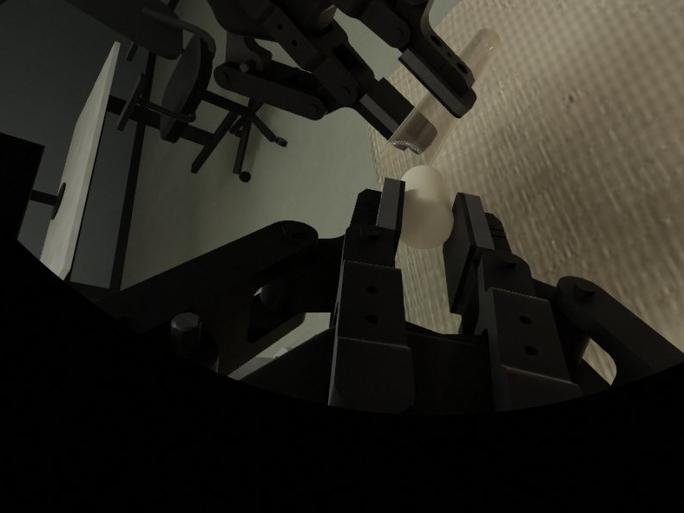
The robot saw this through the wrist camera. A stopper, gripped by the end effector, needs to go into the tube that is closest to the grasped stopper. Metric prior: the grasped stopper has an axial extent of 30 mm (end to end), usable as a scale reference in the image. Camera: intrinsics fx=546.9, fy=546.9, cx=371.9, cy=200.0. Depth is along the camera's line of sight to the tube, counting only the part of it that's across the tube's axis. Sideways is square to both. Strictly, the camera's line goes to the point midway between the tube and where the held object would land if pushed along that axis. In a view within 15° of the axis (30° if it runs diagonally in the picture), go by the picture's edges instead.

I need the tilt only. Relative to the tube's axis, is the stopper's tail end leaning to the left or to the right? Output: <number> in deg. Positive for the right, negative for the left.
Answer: 12

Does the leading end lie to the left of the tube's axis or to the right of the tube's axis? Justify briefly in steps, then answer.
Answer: Leading end at (423, 184), tube at (401, 166)
Gap along the axis ≈ 5.7 mm
Pushed straight in, it lands at (427, 177)
Its miss has a component of 27.7 px to the right
Scale that way ≈ 2.68 px/mm
Offset = 27.7 / 2.68 = 10.3 mm
Final answer: Right

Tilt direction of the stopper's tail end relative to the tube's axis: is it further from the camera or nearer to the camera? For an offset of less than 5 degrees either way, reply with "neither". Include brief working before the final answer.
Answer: Leading end at (423, 184)
30 mm back along its center line: (423, 224)
If it were straight, that would be at (398, 227)
The difference has a component of 13.4 px nearer to the camera
At about 2.57 px/mm, that's 13.4 / 2.57 = 5.2 mm
Its tail end leans asin(5.2 / 30) = 10° that way, so its leading end points further from the camera
Final answer: Nearer

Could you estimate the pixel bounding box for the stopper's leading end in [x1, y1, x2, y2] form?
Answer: [400, 164, 445, 204]

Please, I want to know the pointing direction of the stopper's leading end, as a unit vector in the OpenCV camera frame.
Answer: [0.08, -0.44, 0.89]

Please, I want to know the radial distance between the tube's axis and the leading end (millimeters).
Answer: 10.5
